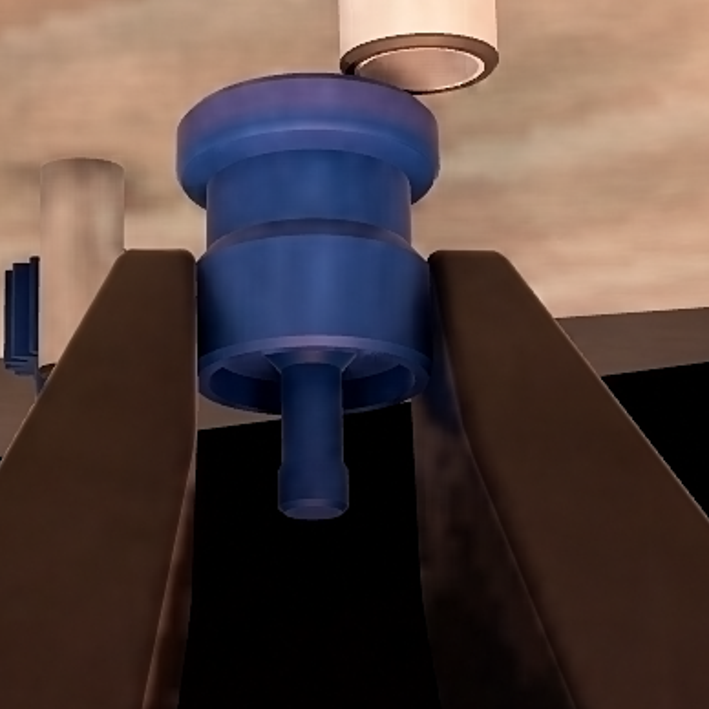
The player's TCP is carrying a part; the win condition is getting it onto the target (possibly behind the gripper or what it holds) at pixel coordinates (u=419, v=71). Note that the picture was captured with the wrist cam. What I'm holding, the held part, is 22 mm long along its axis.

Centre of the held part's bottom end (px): (306, 127)
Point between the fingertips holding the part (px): (322, 284)
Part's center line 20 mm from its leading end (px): (313, 478)
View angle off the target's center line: 70°
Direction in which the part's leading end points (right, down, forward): [0.00, -0.94, 0.33]
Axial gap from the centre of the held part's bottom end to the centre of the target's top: 2 mm
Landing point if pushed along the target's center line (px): (306, 100)

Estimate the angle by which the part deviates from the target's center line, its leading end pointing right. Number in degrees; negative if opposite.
0

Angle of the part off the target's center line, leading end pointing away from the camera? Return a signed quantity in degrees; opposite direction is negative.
7

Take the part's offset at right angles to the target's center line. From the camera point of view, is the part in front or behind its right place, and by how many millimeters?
Behind, 4 mm

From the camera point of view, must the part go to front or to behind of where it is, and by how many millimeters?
To front, 4 mm
